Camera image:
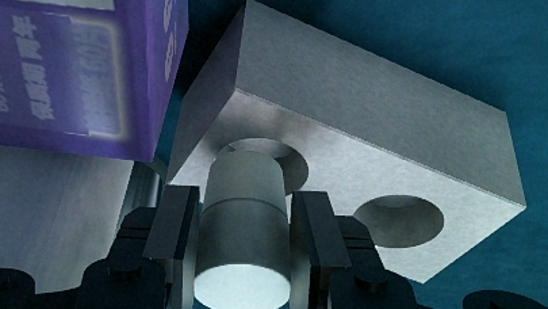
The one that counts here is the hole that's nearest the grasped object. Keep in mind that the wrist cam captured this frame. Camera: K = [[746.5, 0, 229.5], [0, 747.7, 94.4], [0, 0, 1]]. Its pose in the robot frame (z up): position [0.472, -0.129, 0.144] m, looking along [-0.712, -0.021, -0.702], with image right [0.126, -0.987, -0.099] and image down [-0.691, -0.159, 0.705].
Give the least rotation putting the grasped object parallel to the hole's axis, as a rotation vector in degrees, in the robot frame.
[-3, 0, 0]

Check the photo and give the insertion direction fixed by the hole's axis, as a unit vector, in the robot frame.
[0.00, 0.00, -1.00]

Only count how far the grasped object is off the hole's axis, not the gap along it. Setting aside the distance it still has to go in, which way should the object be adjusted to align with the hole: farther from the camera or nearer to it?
Farther

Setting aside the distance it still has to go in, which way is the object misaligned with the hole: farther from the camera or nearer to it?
Nearer

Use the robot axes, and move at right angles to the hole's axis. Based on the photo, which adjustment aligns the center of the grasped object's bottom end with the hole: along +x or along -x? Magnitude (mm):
-x, 4.8 mm

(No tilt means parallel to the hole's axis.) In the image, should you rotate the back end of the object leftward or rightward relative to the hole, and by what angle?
Leftward, 3°

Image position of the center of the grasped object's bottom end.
(245,172)

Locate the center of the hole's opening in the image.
(260,170)

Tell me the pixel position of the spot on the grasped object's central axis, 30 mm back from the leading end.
(241,291)

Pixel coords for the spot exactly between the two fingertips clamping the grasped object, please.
(244,246)

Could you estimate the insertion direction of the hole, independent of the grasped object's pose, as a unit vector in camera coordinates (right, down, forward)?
[0.10, -0.71, 0.70]

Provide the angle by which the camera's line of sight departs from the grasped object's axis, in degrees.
52°

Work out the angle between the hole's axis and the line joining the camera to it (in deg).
51°

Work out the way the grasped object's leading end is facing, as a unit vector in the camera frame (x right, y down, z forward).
[0.04, -0.72, 0.69]

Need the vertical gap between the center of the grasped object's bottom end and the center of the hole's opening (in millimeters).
5.3 mm

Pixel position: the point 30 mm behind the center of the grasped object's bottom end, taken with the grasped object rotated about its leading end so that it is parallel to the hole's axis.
(233,289)

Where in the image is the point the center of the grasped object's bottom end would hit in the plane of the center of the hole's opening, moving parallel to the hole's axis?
(247,154)
